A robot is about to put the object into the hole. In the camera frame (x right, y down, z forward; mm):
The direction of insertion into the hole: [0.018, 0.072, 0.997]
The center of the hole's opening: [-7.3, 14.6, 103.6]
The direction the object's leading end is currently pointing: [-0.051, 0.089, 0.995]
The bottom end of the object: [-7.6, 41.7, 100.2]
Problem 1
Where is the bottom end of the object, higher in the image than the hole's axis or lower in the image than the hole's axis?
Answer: Lower
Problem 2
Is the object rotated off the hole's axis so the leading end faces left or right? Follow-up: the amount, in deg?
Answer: Left, 3.9 degrees
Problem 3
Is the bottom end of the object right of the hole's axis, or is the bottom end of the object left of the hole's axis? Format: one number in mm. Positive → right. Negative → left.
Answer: -0.3
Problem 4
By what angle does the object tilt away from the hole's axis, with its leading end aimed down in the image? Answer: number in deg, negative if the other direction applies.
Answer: 1.0
